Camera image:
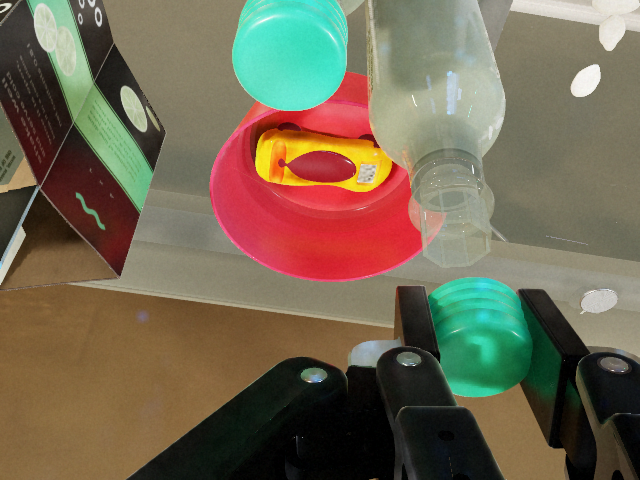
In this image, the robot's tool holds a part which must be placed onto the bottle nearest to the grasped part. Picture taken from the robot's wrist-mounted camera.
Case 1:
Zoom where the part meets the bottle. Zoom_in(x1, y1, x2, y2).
zoom_in(310, 150, 560, 400)
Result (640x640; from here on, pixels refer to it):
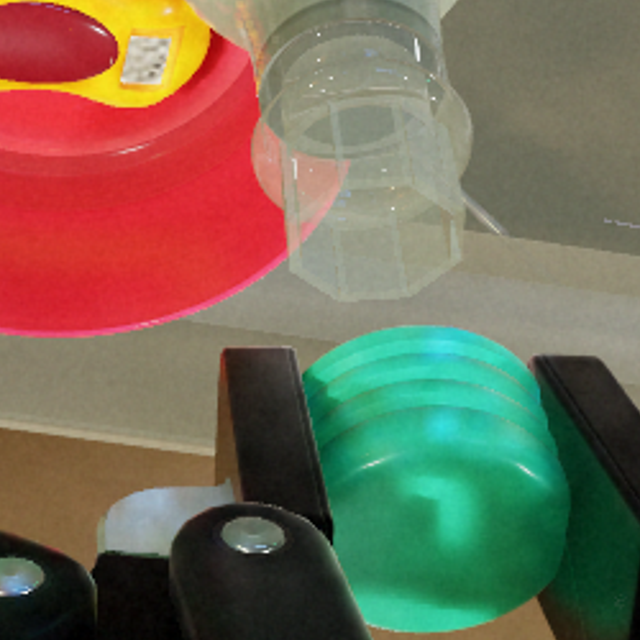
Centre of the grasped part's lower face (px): (408, 420)
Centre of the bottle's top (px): (375, 241)
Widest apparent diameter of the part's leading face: 268 px
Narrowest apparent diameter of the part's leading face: 192 px
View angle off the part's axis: 43°
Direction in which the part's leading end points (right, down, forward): [0.05, -0.59, 0.81]
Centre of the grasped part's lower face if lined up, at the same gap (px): (405, 435)
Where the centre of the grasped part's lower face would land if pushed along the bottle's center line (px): (378, 226)

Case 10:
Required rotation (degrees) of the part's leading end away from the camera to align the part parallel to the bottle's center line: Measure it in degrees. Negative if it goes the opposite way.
-8

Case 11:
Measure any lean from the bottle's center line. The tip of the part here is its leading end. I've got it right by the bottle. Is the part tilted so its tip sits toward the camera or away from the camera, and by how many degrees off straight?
Tip away from the camera, 8°

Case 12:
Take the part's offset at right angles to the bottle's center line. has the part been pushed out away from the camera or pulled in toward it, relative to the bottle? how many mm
pulled in toward the camera, 2.3 mm

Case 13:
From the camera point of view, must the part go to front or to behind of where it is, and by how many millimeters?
To behind, 2.3 mm
